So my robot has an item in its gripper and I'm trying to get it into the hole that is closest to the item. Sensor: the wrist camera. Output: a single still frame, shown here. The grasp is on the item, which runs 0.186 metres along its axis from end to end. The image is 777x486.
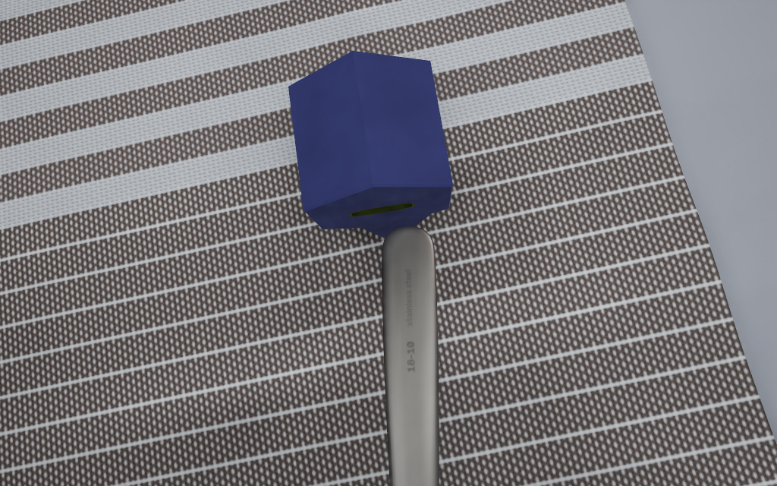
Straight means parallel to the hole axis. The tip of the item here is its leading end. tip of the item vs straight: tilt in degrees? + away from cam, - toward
+14°
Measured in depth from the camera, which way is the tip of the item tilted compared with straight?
Away from the camera
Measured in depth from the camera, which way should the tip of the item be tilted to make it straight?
Toward the camera
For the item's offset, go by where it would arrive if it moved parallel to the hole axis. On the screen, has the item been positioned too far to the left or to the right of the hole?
It has been positioned too far to the right.
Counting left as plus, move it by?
6.0 mm
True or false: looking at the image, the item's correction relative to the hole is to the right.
False
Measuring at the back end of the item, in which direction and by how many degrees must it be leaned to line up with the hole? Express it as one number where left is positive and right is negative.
-7°
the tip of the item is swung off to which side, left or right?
right
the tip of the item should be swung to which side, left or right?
left
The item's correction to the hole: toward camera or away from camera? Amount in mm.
Away from camera, 6.4 mm.
